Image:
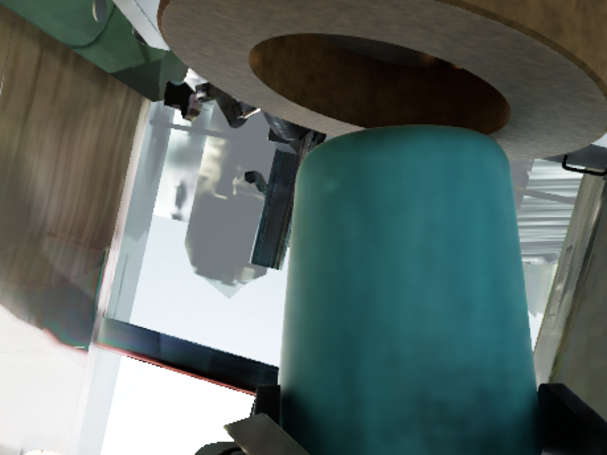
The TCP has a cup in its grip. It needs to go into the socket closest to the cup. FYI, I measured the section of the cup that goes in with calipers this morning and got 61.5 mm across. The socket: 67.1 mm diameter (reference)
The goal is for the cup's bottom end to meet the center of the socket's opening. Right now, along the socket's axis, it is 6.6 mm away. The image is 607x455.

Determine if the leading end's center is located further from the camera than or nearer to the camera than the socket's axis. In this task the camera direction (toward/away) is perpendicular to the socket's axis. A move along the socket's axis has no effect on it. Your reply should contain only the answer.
Further
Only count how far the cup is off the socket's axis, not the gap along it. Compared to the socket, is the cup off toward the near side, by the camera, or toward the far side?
Toward the far side, 14.5 mm.
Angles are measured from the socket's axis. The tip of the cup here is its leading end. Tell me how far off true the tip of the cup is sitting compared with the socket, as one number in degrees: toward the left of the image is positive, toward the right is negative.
15°
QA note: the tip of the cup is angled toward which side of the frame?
Left
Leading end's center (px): [400, 142]
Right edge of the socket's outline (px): [506, 124]
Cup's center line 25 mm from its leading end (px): [401, 233]
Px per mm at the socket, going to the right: 3.9
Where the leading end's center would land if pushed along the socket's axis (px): [405, 119]
